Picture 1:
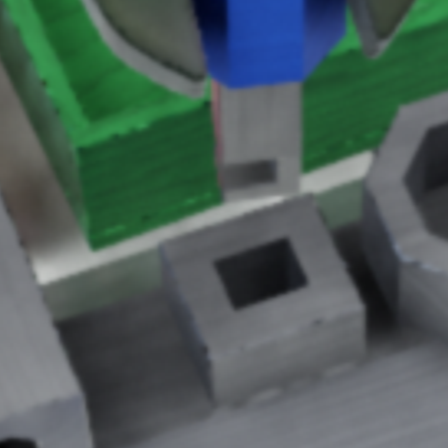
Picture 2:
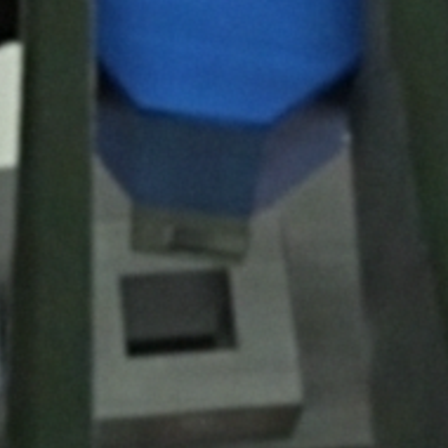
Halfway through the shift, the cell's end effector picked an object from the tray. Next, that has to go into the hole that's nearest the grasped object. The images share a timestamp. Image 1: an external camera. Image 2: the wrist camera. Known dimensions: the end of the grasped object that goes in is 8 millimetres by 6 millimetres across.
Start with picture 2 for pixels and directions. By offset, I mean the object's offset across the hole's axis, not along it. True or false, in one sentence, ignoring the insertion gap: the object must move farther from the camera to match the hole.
False, it must not move farther from the camera.

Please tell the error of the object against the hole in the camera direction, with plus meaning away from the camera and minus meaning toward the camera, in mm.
+0.7 mm

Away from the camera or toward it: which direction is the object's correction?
Toward the camera.

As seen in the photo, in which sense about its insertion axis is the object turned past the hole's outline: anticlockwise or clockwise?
clockwise

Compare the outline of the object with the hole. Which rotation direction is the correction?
Counterclockwise
